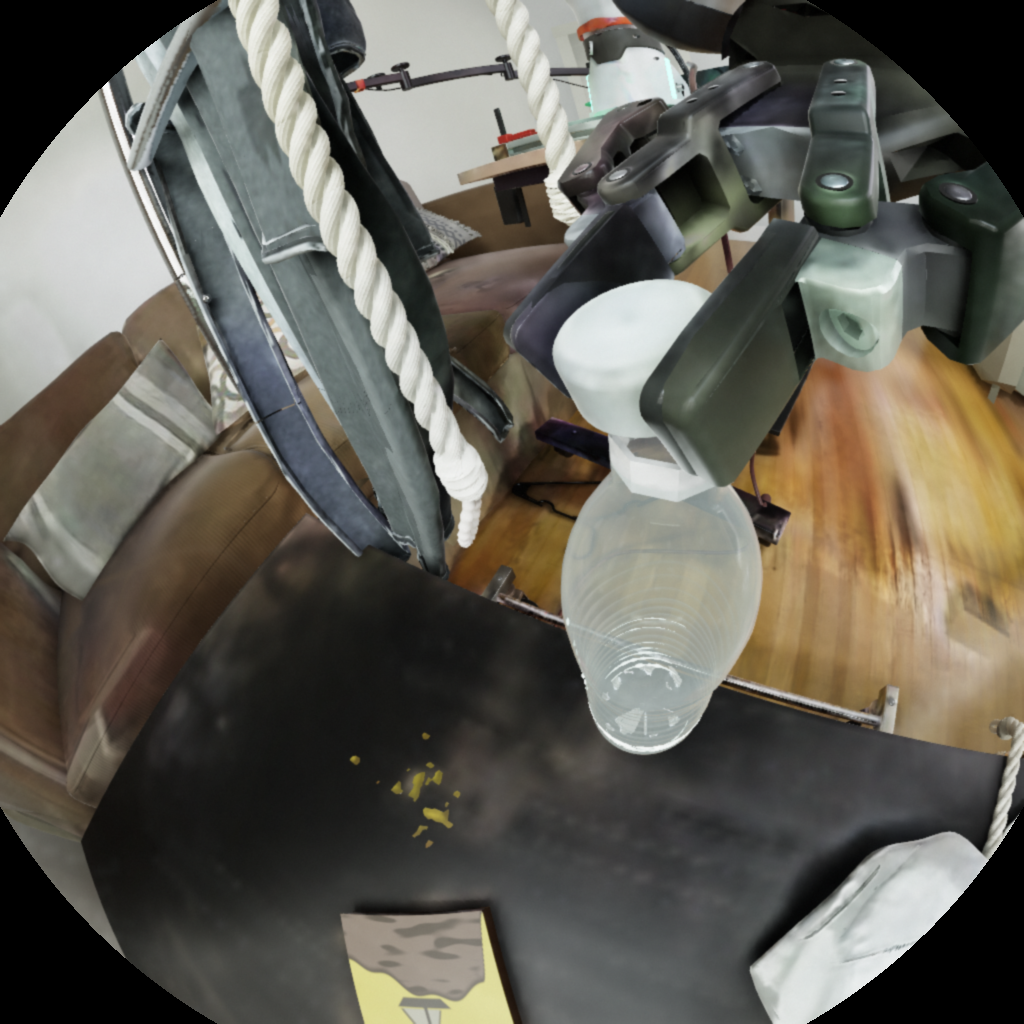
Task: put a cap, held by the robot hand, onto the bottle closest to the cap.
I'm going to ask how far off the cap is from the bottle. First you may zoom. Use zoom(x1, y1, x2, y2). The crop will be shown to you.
zoom(510, 260, 800, 550)
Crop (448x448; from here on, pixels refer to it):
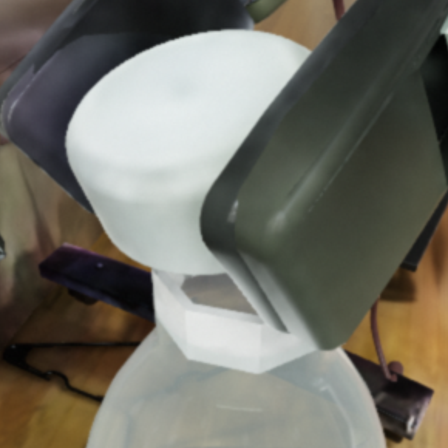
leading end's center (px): (221, 179)
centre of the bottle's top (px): (244, 260)
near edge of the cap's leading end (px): (228, 275)
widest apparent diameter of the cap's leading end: 252 px
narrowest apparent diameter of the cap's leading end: 165 px
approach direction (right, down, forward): [0.25, 0.67, 0.70]
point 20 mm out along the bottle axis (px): (238, 116)
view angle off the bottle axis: 54 degrees
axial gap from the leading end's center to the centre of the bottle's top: 13.1 mm
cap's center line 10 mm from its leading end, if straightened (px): (214, 98)
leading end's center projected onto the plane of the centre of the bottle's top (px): (225, 270)
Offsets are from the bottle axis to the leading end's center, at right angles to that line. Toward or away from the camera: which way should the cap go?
Away from the camera
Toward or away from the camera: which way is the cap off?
Toward the camera
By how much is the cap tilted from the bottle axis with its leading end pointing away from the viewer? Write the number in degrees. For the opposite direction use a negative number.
11
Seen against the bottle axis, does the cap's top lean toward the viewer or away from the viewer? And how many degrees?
toward, 11 degrees
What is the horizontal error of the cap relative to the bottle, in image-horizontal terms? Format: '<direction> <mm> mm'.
left 2.5 mm
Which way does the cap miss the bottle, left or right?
left
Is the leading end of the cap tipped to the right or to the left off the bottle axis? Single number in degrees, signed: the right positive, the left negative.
11
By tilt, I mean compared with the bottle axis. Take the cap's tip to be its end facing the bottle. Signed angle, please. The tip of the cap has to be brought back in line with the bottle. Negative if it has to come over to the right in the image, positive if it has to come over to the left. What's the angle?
11°
